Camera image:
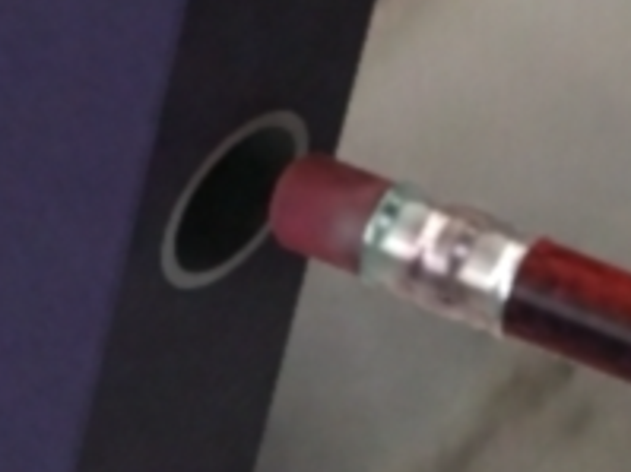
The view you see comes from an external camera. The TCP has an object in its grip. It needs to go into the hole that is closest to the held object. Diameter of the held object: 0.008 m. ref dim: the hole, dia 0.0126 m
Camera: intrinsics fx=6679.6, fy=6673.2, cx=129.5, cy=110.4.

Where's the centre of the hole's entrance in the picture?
(235,200)

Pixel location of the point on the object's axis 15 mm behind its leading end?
(473,266)

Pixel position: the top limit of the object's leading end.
(308,148)

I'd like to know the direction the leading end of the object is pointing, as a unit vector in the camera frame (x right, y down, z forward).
[-0.86, -0.34, 0.38]

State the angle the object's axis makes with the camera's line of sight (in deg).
68.9°

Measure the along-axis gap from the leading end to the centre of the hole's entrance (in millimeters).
4 mm

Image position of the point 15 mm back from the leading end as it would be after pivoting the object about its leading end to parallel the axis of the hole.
(442,307)

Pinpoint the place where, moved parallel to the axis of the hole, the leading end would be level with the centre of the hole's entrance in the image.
(251,166)

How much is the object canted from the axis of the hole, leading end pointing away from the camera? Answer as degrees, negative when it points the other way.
-4.4

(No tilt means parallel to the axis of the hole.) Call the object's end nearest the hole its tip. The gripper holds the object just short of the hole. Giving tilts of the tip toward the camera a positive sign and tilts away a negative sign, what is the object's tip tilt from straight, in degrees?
+4.4°

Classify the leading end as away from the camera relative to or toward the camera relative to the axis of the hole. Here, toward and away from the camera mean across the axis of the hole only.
toward

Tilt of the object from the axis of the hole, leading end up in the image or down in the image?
down
